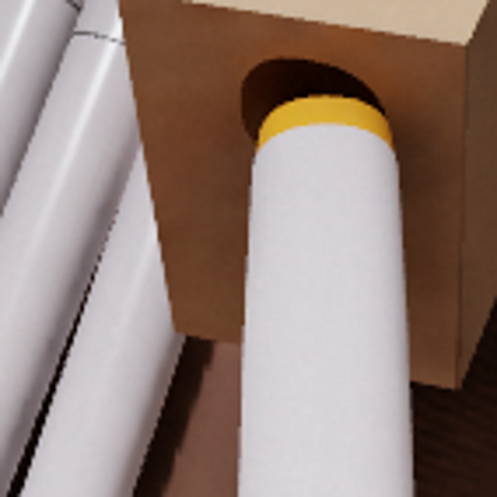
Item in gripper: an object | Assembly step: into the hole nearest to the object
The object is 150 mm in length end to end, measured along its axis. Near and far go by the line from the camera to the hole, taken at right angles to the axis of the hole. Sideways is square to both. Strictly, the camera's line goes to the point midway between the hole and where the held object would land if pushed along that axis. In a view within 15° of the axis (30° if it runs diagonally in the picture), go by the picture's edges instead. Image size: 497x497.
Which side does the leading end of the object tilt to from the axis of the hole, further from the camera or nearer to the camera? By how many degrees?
Further, 8.0°

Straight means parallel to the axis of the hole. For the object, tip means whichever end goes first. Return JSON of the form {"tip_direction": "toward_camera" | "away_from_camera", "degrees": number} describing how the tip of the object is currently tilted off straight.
{"tip_direction": "away_from_camera", "degrees": 8.0}

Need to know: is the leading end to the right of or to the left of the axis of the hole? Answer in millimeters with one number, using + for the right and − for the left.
+2

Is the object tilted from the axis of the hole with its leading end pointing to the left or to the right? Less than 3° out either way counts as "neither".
Left

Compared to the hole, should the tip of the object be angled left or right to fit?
Right.

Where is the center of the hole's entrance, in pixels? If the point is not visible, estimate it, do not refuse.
[313, 120]

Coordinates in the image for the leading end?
[325, 142]

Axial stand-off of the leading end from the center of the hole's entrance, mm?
3 mm

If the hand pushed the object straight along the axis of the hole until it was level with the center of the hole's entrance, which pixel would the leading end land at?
[333, 125]

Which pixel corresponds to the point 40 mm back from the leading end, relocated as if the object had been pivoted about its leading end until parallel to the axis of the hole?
[192, 413]

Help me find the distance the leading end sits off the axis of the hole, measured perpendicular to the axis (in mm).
2 mm
